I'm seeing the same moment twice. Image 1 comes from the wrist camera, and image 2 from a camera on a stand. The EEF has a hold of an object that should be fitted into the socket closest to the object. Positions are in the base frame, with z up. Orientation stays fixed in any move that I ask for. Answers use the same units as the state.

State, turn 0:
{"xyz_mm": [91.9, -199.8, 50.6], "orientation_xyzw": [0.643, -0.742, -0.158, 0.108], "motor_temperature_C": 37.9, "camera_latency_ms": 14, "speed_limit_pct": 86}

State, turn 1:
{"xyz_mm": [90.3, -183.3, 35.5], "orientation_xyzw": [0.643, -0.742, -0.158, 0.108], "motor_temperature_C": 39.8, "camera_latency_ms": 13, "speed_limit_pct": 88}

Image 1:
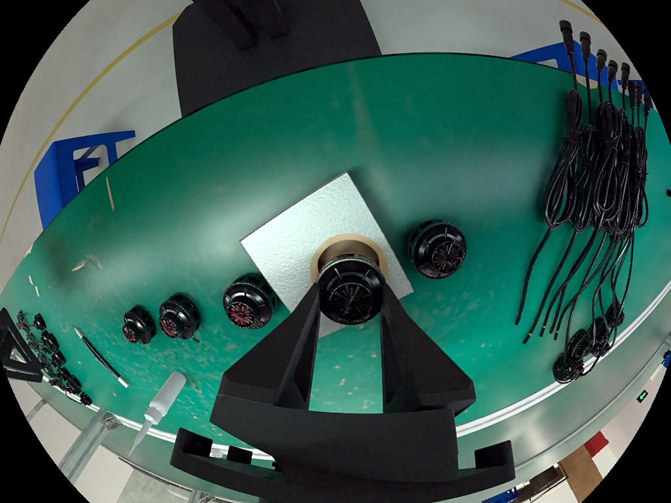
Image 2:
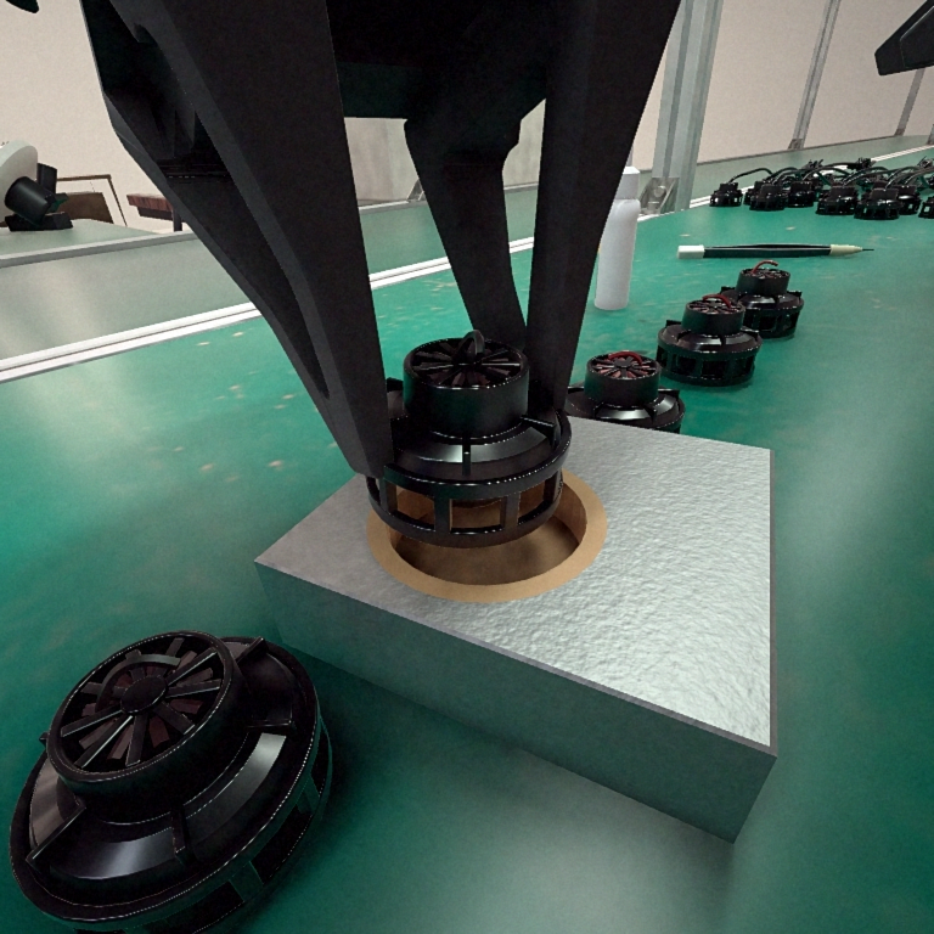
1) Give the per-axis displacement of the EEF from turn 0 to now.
[-1.6, 16.5, -15.1]

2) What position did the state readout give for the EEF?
[90.3, -183.3, 35.5]
